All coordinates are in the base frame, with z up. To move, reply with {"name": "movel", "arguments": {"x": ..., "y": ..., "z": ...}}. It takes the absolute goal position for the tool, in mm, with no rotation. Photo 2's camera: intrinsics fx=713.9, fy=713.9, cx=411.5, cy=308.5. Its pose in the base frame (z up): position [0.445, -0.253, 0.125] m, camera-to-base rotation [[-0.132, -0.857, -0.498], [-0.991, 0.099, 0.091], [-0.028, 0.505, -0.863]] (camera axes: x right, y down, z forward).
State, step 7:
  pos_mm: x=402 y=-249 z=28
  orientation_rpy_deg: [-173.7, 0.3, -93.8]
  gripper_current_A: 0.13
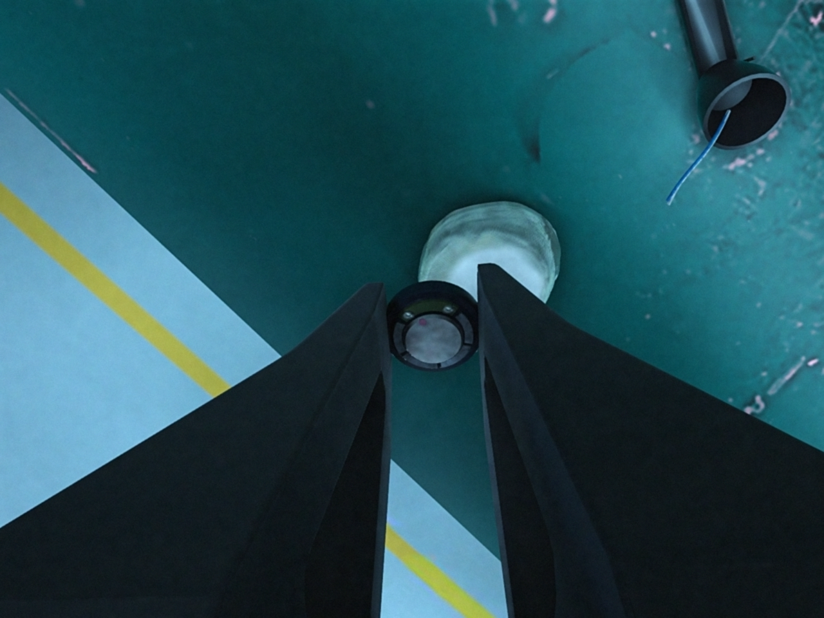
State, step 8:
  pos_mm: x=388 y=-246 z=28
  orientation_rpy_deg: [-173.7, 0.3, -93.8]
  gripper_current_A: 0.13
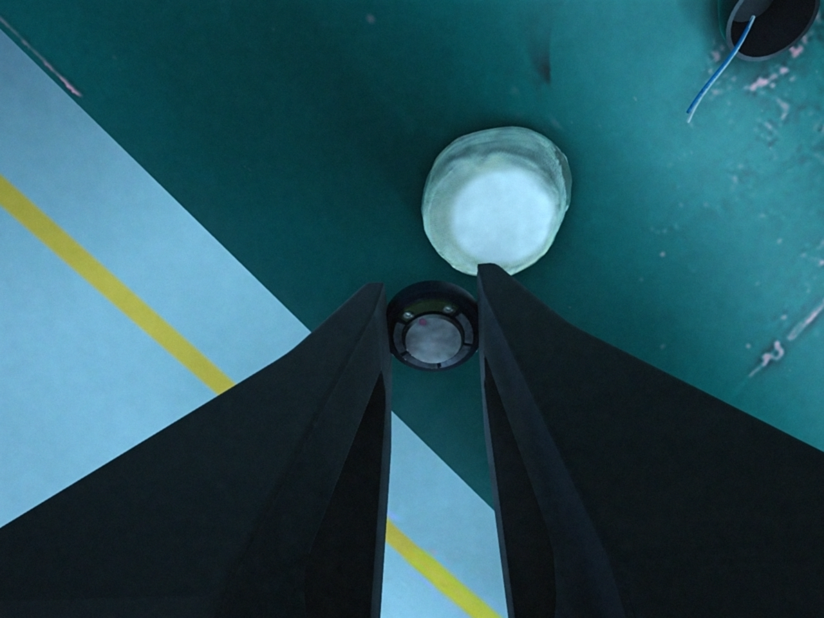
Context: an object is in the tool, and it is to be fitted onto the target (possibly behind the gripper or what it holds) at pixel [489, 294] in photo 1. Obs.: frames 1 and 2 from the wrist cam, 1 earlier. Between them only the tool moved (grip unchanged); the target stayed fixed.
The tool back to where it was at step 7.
{"name": "movel", "arguments": {"x": 402, "y": -249, "z": 28}}

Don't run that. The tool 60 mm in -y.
{"name": "movel", "arguments": {"x": 388, "y": -306, "z": 28}}
